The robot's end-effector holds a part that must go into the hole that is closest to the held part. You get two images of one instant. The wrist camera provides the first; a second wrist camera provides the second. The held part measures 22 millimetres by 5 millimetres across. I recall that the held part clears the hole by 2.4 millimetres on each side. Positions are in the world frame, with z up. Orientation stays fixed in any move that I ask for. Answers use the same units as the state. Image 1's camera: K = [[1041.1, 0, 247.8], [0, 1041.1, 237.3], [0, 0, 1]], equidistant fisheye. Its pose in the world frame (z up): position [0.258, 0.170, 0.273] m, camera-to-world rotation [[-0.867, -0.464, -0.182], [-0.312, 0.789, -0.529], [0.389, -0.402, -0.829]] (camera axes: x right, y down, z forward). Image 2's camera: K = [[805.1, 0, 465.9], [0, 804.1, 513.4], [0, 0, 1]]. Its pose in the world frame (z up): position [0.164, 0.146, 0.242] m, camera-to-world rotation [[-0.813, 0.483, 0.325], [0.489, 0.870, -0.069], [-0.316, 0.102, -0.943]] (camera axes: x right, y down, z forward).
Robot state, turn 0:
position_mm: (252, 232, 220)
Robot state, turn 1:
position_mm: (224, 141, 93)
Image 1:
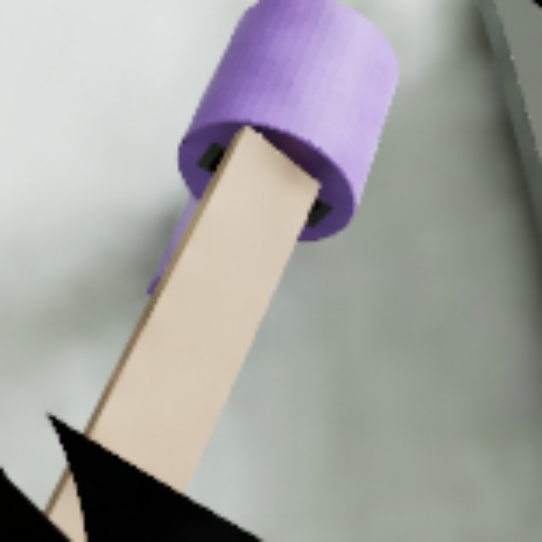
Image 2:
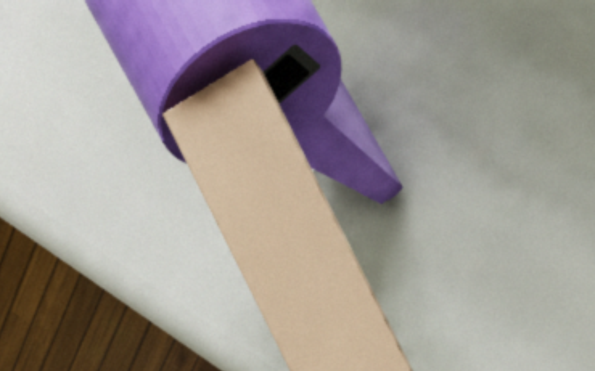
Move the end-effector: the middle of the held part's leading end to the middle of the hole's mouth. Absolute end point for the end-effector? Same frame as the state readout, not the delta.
(222, 139, 79)

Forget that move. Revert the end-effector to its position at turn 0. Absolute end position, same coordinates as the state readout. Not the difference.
(252, 232, 220)
